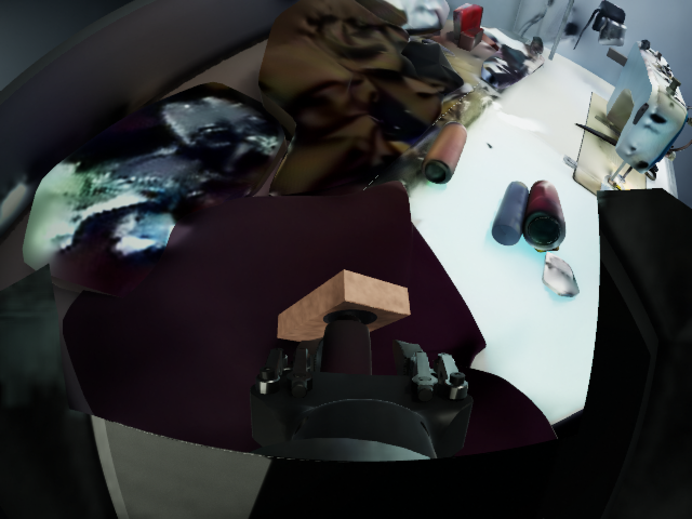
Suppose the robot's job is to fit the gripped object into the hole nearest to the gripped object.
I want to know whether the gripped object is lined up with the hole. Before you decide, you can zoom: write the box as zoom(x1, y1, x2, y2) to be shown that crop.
zoom(300, 290, 430, 420)
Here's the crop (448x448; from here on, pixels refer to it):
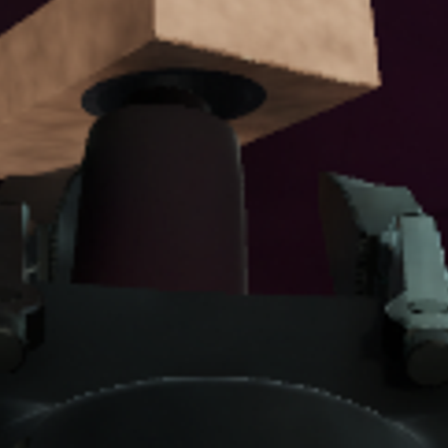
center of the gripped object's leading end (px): [165, 105]
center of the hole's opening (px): [173, 101]
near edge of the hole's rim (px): [172, 74]
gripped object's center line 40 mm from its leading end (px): [156, 279]
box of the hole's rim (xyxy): [96, 74, 250, 124]
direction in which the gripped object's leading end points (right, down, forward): [0.05, -0.75, 0.65]
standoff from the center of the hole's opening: 3.0 mm
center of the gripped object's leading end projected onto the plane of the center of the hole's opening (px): [164, 92]
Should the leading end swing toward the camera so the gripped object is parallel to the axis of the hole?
yes
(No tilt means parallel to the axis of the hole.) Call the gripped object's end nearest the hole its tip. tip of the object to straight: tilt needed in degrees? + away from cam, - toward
-12°
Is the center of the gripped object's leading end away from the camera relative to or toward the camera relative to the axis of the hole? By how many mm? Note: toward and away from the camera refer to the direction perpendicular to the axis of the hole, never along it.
Unclear from this view: probably between 10.0 mm toward and 1.0 mm away. I'd look again from closer, or from another side.
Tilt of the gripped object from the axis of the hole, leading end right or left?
right
